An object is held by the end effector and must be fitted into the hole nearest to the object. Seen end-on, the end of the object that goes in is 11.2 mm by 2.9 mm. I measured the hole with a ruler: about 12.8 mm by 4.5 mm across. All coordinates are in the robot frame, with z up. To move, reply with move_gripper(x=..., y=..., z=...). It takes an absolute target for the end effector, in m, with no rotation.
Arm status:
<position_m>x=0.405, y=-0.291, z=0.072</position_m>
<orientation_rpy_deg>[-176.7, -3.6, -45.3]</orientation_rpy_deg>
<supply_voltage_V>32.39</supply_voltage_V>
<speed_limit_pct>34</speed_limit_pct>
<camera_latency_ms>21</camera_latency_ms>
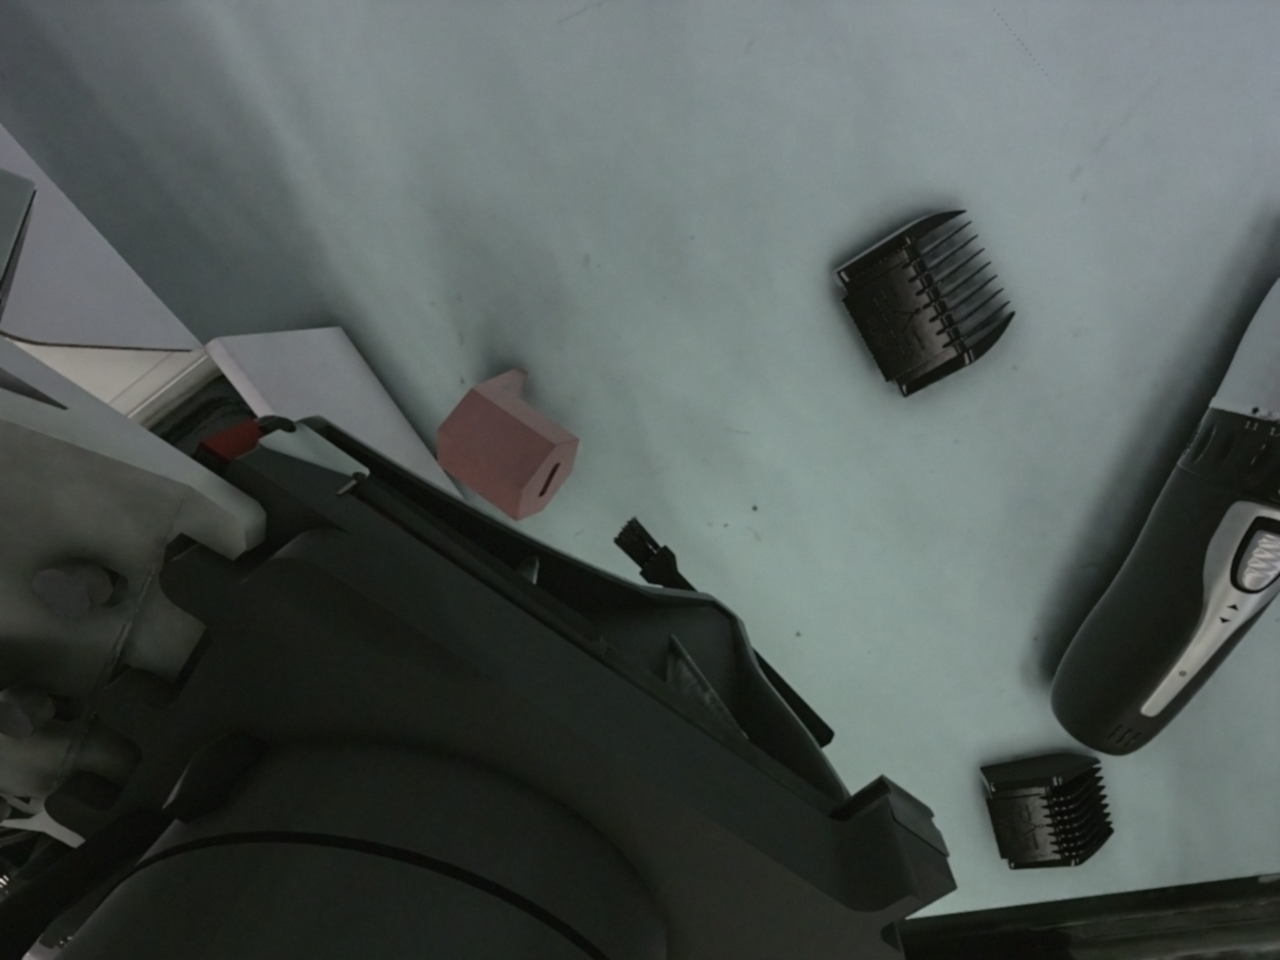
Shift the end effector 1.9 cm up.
move_gripper(x=0.405, y=-0.291, z=0.091)
